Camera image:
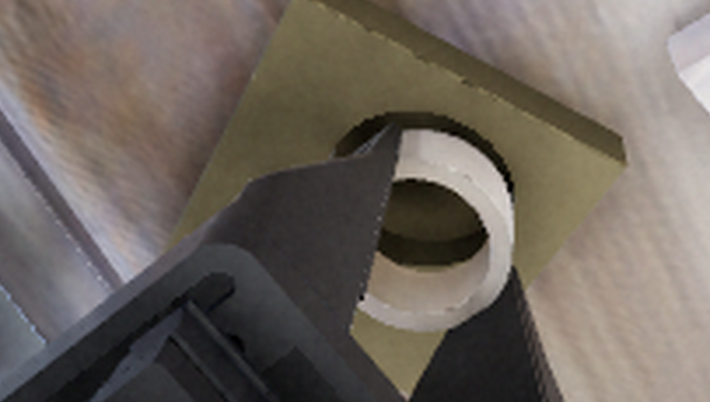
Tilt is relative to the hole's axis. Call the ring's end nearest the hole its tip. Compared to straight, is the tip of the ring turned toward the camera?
No
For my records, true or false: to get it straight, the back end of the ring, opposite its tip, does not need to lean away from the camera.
False
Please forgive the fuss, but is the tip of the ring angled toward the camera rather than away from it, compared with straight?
No
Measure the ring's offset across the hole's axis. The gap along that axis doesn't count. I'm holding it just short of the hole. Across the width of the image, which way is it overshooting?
To the right.
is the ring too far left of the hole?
no
